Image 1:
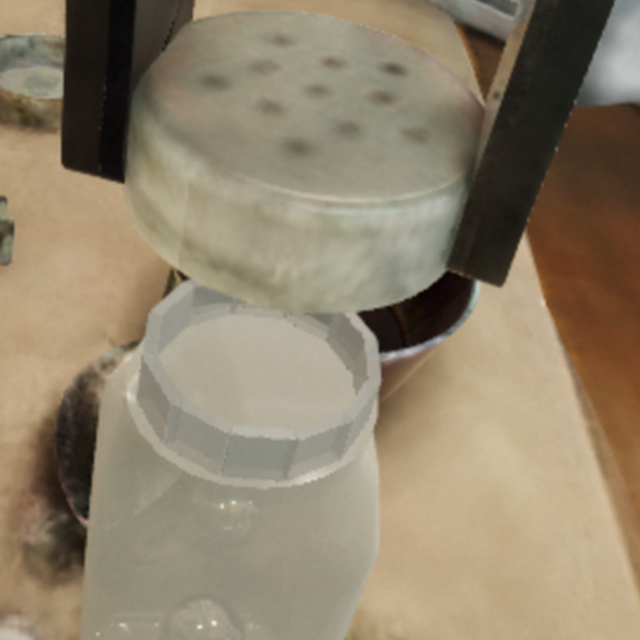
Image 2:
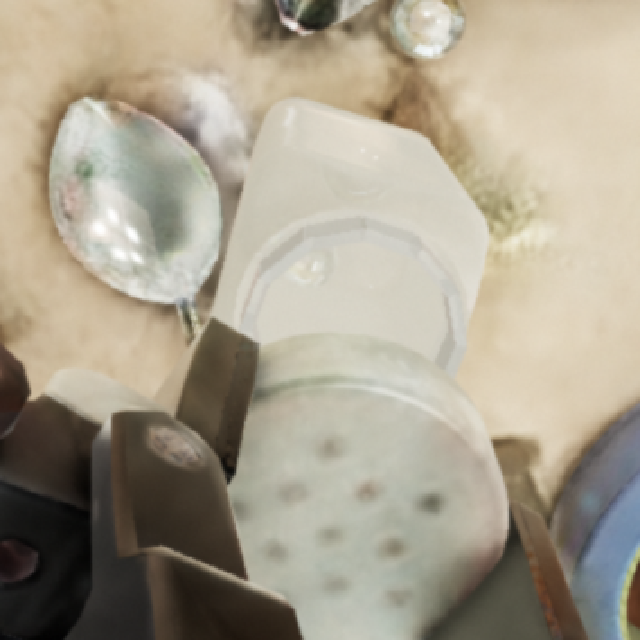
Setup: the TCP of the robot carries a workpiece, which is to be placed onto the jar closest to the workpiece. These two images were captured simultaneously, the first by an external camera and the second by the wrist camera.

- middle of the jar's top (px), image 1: (265, 346)
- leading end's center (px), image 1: (297, 203)
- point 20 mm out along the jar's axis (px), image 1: (290, 240)
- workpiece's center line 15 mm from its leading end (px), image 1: (319, 98)
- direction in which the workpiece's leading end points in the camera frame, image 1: [-0.23, 0.77, 0.59]
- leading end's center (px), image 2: (334, 471)
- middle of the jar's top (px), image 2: (354, 339)
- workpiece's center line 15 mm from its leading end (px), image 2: (335, 529)
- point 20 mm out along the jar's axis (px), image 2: (361, 388)
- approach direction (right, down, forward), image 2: [0.01, -0.16, 0.99]
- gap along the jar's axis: 31.9 mm
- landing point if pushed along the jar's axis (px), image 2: (328, 380)
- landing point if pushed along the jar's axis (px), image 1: (254, 384)

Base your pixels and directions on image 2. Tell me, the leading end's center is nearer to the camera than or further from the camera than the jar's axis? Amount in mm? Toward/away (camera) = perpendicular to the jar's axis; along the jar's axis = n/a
further, 6.4 mm

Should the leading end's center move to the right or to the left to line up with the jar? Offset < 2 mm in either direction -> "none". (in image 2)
right

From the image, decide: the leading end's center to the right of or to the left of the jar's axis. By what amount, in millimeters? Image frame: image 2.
left, 4.6 mm

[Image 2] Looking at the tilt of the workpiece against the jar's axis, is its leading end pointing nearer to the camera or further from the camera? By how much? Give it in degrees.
nearer, 1 deg

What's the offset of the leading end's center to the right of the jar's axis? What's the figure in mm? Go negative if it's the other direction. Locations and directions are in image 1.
-0.2

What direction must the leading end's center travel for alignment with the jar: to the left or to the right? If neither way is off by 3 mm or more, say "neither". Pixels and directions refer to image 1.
neither

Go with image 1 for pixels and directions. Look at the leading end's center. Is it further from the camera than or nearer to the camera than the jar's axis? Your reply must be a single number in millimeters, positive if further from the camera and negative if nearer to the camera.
-7.9

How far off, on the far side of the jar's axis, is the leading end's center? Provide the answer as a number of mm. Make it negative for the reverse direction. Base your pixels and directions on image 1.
-7.9
